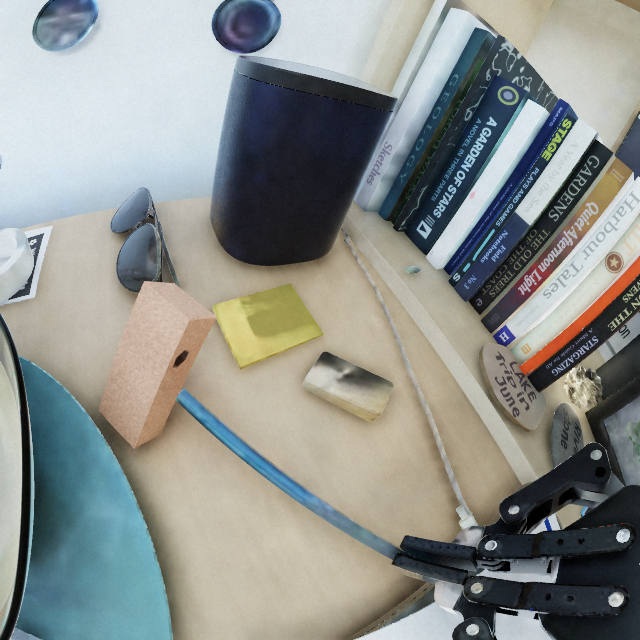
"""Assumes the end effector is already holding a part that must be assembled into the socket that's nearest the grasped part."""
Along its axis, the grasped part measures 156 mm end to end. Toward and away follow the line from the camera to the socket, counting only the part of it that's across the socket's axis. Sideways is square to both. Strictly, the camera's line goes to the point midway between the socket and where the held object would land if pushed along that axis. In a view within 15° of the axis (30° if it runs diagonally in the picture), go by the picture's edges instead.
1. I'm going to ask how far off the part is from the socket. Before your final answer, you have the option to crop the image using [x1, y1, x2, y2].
[130, 310, 250, 430]
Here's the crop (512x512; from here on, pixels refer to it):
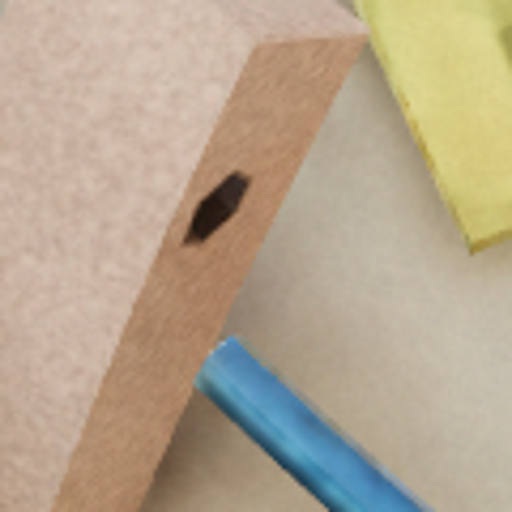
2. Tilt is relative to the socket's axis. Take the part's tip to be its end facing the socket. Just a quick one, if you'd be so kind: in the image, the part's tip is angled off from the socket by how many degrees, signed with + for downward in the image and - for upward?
-3°
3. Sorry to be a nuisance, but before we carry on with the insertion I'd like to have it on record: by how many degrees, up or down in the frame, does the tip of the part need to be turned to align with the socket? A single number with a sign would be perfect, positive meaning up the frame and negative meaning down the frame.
-3°
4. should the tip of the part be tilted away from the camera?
yes
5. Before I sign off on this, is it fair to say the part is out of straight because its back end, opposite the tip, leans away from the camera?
Yes
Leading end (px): [216, 355]
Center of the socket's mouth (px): [217, 207]
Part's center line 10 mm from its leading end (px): [283, 420]
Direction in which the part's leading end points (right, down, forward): [-0.77, -0.63, 0.06]
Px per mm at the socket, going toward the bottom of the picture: 9.2
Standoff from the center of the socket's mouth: 9.1 mm
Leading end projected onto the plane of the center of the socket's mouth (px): [157, 302]
